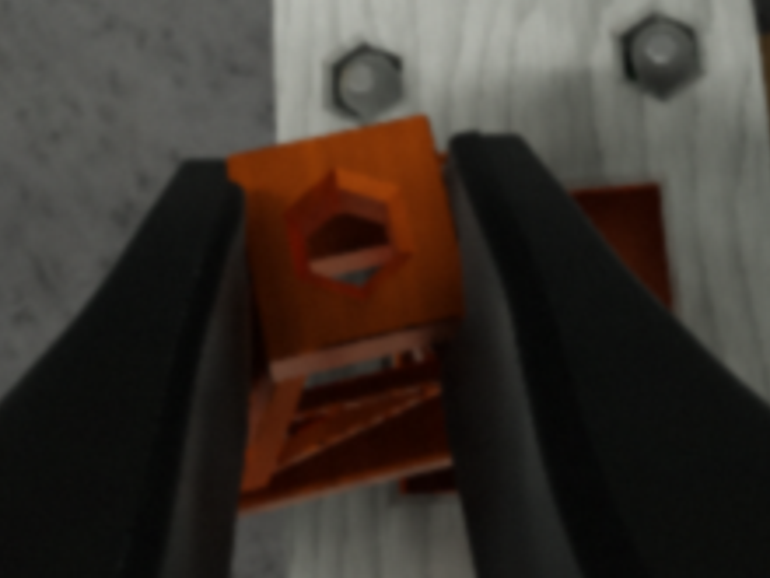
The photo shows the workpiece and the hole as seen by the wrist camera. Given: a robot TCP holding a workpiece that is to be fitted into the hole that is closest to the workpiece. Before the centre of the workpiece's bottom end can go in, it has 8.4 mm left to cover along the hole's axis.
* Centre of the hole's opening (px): x=529, y=335
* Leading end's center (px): x=346, y=336
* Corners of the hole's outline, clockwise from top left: x=378, y=199, x=663, y=175, x=696, y=487, x=392, y=500
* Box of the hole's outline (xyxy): [378, 175, 696, 500]
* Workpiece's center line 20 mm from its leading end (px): x=347, y=292
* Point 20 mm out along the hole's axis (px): x=502, y=326
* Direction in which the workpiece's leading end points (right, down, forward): [-0.05, 0.45, 0.89]
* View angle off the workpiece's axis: 11°
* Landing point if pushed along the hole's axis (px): x=365, y=339
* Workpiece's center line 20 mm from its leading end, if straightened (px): x=292, y=326
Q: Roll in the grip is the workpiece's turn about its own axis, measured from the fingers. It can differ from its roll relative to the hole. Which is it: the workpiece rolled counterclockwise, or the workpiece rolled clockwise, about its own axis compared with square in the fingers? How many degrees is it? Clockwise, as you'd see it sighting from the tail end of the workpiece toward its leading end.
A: 11° counterclockwise
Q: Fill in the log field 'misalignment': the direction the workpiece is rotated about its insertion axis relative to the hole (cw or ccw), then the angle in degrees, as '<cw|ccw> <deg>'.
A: ccw 11
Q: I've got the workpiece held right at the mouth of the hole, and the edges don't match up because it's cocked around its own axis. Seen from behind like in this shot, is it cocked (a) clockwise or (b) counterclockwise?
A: b
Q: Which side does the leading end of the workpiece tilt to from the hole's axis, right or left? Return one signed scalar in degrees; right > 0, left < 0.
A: -14
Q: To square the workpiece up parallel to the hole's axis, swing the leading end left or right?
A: Right
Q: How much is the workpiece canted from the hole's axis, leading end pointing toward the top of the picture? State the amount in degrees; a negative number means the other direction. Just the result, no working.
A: -9
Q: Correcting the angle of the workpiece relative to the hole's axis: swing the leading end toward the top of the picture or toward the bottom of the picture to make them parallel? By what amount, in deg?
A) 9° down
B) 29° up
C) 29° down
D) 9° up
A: D
